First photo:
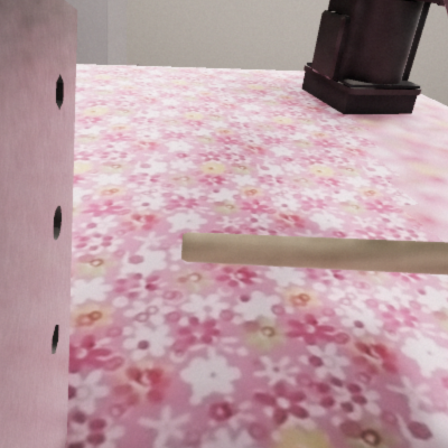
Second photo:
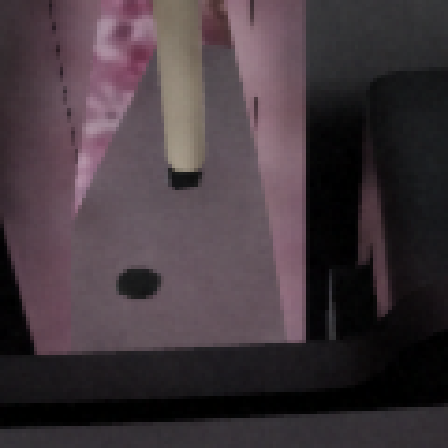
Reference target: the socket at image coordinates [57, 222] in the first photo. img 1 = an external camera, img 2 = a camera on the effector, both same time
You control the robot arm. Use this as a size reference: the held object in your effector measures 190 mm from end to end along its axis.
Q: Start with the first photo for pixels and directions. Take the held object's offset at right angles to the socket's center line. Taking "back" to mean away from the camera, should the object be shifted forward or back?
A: back
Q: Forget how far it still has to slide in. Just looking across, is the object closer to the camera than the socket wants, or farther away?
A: closer
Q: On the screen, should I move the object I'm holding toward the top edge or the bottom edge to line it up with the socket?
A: top
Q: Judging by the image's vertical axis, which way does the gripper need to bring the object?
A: Up
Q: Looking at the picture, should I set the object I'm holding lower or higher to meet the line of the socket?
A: higher
